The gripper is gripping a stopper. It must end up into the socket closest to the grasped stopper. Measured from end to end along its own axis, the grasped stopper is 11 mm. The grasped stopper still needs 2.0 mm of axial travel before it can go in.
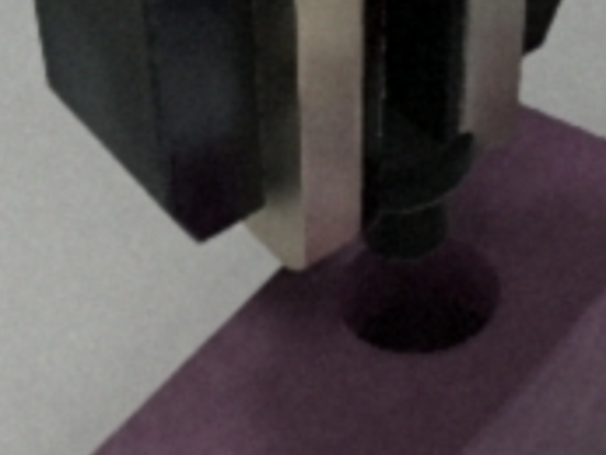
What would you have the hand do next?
Swing the stopper's top 3° further from the camera, pivoting on its lower end. Shift the stopper 3.5 mm nearer to the camera. Then push it straight in.
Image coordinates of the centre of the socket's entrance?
(417, 291)
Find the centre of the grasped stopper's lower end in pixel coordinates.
(406, 234)
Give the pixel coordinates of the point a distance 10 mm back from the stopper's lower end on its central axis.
(391, 133)
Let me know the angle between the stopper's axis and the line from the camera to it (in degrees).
41
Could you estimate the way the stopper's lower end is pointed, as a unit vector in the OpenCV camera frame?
[0.16, 0.67, 0.73]
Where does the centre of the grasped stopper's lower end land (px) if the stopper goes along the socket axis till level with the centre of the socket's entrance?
(408, 254)
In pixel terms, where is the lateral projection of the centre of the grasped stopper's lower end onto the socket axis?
(415, 271)
